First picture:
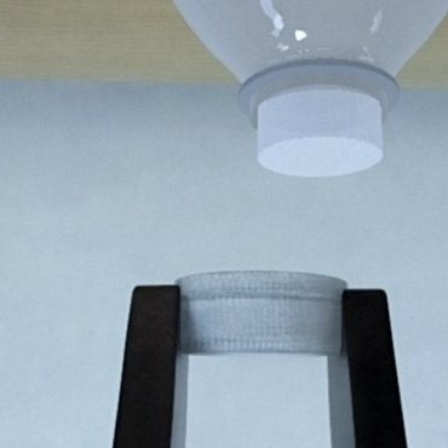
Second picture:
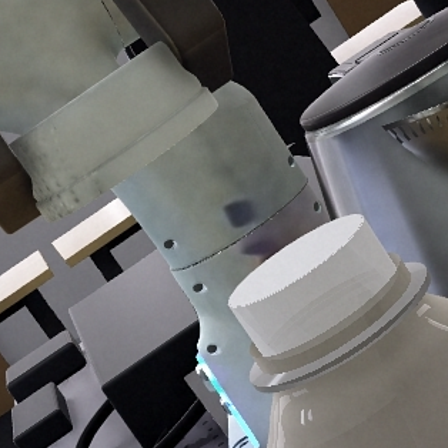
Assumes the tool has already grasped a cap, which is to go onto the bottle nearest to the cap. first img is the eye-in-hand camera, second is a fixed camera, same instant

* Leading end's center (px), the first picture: (261, 283)
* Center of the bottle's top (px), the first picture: (319, 159)
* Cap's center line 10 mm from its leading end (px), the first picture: (260, 345)
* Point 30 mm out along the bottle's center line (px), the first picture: (323, 329)
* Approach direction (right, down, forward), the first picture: [-0.01, -0.98, 0.22]
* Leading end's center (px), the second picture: (133, 163)
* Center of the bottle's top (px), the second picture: (294, 259)
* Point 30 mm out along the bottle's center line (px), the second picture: (172, 74)
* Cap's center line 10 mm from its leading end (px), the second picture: (90, 102)
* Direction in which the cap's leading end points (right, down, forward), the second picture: [0.55, 0.80, 0.22]
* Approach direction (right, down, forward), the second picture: [0.54, 0.81, 0.20]
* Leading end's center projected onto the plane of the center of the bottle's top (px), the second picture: (226, 299)
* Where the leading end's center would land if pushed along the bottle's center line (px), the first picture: (260, 150)
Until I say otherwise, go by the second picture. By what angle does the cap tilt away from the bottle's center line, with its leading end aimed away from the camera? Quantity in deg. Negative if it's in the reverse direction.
0.8
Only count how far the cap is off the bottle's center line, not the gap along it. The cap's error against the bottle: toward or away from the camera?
Away
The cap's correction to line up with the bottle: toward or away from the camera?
Toward
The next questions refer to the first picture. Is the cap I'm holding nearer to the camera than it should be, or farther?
It's nearer than it should be.
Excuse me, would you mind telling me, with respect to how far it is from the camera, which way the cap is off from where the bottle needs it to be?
Too near the camera
